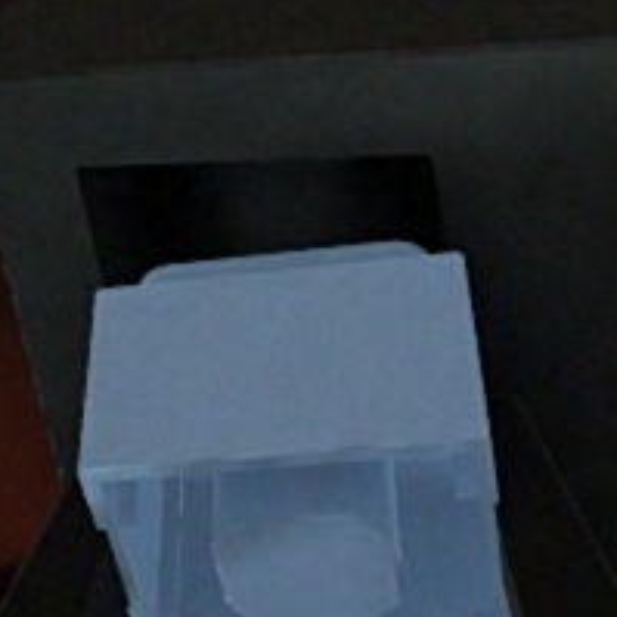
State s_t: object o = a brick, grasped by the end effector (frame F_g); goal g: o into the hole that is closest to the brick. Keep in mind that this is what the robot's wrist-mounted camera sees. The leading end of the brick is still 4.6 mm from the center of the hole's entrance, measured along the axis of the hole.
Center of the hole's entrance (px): (276, 312)
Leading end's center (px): (300, 348)
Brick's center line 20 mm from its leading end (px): (307, 534)
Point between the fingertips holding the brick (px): (311, 452)
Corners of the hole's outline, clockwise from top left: (74, 167), (430, 153), (478, 457), (144, 450)
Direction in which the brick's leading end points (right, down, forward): [0.06, -0.58, 0.81]
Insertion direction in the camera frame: [0.27, -0.40, 0.87]
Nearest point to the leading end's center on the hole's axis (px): (267, 342)
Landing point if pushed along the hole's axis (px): (309, 318)
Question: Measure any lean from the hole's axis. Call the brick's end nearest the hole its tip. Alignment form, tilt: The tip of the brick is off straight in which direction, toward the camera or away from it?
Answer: The tip is off straight by 8° toward the camera.
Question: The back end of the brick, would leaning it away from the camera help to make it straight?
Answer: No
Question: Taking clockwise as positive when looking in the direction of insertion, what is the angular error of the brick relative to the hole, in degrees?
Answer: 2°
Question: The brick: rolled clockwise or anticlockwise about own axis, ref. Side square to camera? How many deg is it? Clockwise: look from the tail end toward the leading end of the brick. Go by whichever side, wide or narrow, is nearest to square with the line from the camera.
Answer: Anticlockwise, 7°
